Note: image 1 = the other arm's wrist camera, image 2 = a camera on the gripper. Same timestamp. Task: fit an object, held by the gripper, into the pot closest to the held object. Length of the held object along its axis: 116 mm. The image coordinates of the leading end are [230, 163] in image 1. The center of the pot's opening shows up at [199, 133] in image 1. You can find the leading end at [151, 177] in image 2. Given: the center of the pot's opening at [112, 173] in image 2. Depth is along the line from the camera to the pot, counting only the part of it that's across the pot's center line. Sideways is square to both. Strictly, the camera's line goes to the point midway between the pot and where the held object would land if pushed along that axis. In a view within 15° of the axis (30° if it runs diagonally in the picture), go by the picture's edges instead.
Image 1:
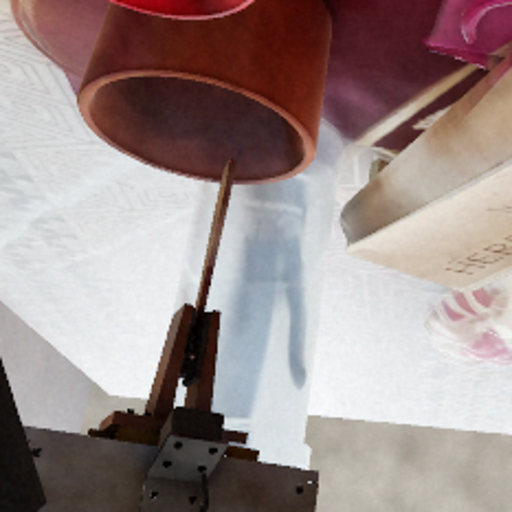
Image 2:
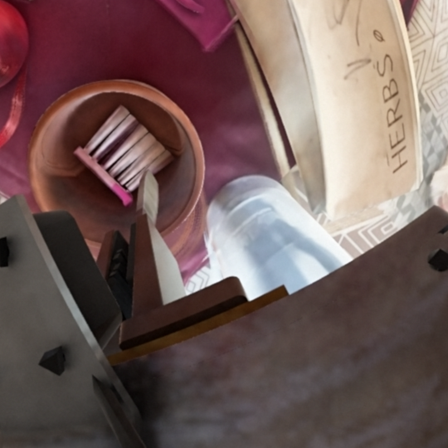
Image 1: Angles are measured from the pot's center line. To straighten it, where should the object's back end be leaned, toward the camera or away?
It should be leaned away from the camera.
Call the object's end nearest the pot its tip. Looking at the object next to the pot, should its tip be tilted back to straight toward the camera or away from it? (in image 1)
Its tip should be tilted back toward the camera.
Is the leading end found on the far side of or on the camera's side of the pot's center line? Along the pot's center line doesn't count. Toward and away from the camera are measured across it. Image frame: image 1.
Far side
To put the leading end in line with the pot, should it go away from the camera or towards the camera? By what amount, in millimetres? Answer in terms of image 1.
Towards, 17.8 mm
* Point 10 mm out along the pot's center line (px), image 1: [195, 149]
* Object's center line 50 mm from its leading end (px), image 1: [213, 242]
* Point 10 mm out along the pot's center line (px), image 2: [111, 178]
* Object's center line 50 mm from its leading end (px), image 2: [147, 206]
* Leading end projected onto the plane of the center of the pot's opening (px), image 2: [151, 174]
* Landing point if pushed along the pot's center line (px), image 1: [232, 155]
